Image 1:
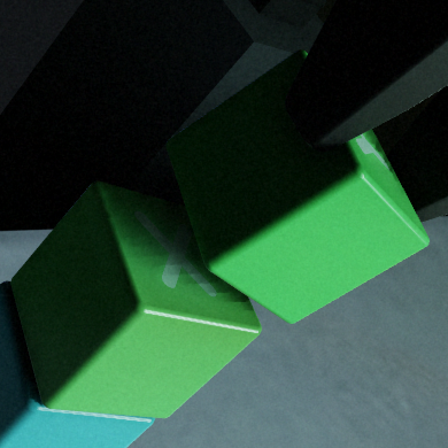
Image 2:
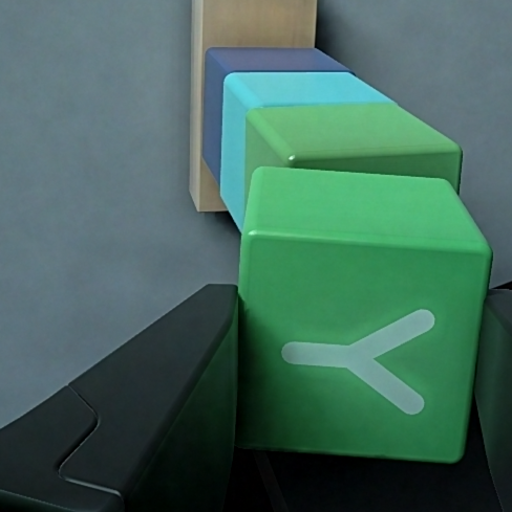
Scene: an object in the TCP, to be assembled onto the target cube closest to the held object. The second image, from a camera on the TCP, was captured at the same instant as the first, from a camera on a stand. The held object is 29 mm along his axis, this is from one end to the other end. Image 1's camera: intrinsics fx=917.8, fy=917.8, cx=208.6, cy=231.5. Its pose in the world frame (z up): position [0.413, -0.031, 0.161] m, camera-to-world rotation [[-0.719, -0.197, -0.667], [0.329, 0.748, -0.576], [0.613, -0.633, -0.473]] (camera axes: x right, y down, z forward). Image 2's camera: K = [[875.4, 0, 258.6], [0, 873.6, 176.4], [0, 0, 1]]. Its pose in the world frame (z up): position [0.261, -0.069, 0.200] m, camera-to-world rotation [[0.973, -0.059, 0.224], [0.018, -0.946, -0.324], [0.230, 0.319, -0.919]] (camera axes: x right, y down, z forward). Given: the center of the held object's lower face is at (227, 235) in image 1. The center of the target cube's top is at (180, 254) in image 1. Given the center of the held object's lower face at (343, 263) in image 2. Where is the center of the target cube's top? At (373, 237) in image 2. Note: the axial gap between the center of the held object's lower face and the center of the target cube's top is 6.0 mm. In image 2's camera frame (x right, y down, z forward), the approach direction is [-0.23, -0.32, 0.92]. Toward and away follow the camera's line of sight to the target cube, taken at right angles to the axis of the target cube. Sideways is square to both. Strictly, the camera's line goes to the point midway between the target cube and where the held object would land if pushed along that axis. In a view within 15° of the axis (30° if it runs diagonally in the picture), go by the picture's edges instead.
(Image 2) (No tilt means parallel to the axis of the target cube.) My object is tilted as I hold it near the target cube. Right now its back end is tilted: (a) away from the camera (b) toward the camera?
b
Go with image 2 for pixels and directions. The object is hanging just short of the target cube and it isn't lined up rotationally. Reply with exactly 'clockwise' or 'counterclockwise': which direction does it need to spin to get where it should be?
counterclockwise
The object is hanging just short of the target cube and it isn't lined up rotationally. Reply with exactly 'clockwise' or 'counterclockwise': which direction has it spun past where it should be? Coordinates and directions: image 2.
clockwise
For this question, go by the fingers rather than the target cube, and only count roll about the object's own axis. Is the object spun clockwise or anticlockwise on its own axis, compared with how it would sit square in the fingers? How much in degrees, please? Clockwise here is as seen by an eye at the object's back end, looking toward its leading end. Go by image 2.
3° clockwise
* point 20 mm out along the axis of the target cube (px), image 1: (253, 179)
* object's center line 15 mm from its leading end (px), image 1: (297, 190)
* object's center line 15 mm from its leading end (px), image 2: (349, 303)
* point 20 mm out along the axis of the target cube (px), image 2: (424, 293)
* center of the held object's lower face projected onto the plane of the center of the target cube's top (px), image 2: (331, 247)
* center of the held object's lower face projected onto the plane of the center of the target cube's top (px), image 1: (206, 256)
